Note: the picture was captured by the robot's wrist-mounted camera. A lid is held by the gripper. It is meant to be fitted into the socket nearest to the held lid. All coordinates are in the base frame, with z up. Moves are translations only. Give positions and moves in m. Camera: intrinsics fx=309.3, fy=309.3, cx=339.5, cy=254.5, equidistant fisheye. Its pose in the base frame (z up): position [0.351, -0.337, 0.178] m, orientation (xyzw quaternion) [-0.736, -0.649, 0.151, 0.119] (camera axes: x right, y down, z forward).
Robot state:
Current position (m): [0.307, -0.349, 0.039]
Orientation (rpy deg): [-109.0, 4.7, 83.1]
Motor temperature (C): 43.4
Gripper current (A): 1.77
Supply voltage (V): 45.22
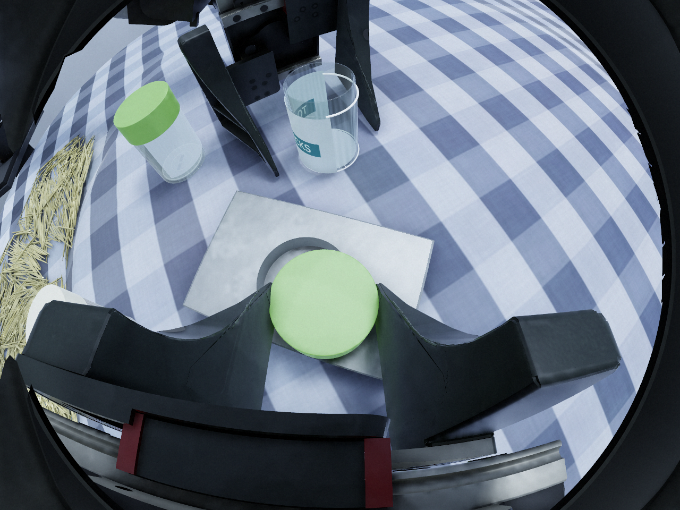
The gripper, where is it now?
[0.307, -0.349, 0.039]
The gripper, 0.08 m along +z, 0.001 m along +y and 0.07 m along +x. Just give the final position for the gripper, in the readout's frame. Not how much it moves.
[0.377, -0.348, 0.119]
